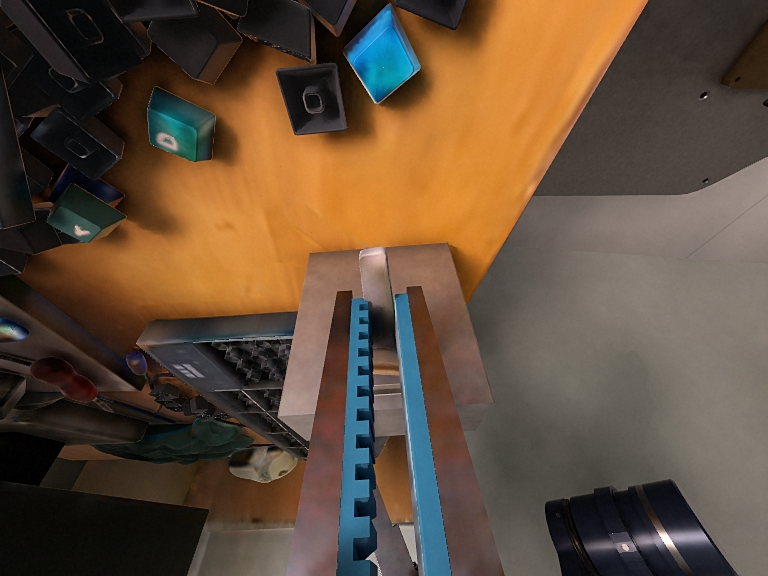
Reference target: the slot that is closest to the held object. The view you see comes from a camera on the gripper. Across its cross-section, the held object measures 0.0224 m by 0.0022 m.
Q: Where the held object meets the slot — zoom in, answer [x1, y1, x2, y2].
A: [310, 180, 550, 420]
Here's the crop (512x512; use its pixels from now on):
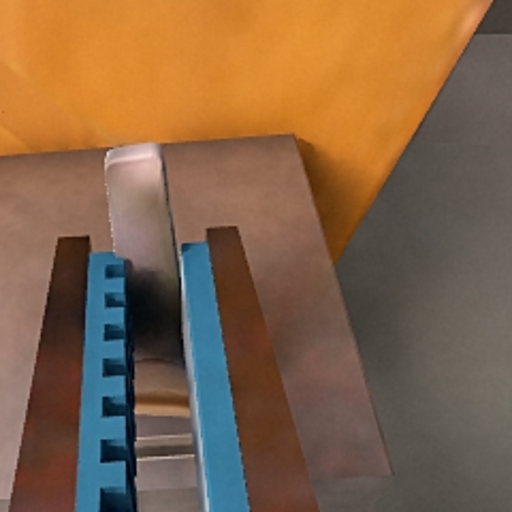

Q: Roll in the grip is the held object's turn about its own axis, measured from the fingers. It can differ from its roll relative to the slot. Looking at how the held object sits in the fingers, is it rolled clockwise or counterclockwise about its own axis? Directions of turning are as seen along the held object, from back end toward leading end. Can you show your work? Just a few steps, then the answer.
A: Across its leading end, its midline runs from (102, 408) to (230, 414)
Square in the fingers, that would run from (101, 415) to (229, 406)
So it's rolled about 6° clockwise
So: Clockwise

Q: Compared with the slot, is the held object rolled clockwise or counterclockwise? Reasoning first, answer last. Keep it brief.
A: Across its leading end, its midline runs from (102, 408) to (230, 414)
Matched to the slot, that would run from (101, 415) to (230, 407)
So it's rolled about 6° clockwise
So: Clockwise

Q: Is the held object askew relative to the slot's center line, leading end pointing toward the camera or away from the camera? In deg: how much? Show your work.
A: If it were straight, the held object would be seen about 23° from end-on
It's seen about 22° from end-on
Its back end leans 23 - 22 = 1° toward the camera, so its leading end points away from the camera
So: Away, 1 degree

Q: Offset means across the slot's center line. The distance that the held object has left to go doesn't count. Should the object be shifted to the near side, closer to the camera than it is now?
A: Yes
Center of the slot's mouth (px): (167, 446)
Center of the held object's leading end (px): (165, 411)
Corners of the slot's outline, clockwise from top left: (97, 442), (237, 433), (239, 451), (97, 460)
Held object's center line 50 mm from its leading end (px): (147, 219)
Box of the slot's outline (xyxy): [97, 433, 239, 460]
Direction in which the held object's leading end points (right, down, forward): [0.05, 0.63, 0.77]
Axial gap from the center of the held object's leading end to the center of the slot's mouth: 1.7 mm
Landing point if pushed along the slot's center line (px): (166, 415)
